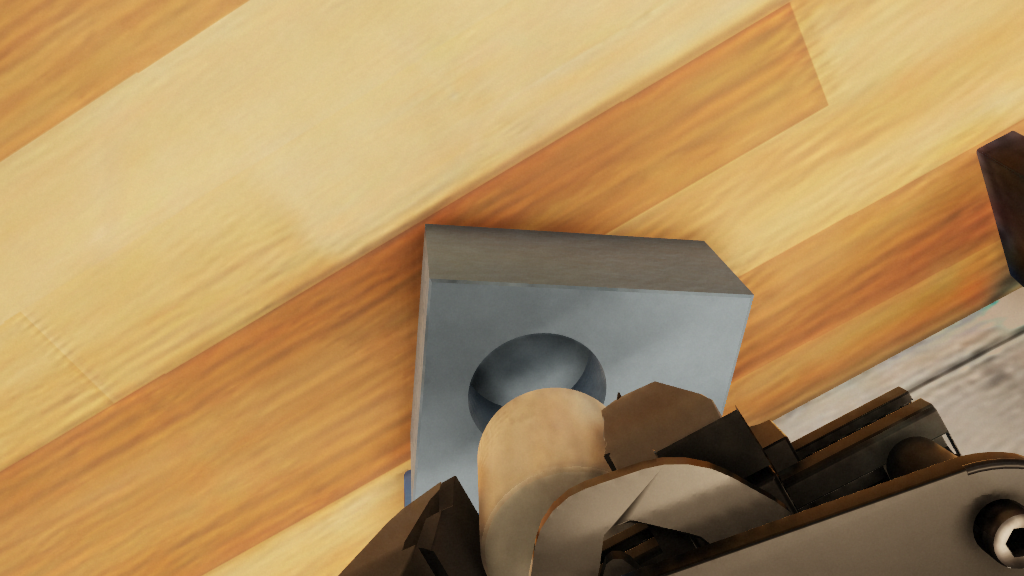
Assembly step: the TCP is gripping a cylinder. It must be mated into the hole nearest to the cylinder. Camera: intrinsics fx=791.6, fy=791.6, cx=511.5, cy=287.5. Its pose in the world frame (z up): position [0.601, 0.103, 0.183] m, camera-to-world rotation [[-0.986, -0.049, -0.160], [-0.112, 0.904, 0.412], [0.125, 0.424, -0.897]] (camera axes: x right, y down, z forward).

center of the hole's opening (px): (537, 394)
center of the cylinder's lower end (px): (551, 453)
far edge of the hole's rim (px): (552, 449)
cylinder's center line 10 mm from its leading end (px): (557, 480)
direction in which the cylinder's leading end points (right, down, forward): [-0.06, -0.29, 0.95]
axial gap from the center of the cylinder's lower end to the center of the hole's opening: 26.8 mm
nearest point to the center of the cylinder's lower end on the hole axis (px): (558, 469)
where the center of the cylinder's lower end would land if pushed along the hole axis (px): (531, 380)
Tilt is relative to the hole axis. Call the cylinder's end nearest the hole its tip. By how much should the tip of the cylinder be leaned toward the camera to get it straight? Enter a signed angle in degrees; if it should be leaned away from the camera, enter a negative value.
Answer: 9°
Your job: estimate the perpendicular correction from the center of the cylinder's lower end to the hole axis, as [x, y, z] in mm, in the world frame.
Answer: [-2.0, 3.7, 0.0]
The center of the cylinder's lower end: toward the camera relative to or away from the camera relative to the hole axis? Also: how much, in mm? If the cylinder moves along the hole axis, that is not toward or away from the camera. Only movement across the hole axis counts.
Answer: toward, 4.2 mm
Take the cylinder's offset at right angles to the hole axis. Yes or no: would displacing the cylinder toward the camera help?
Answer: No
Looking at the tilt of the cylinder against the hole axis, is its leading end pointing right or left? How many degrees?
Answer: right, 2 deg
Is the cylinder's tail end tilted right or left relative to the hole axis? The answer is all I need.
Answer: left
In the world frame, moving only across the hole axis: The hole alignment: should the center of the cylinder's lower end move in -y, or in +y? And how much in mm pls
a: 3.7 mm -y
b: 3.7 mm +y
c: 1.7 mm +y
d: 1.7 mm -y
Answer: b
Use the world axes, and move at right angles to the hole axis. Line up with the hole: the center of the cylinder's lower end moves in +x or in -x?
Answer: -x
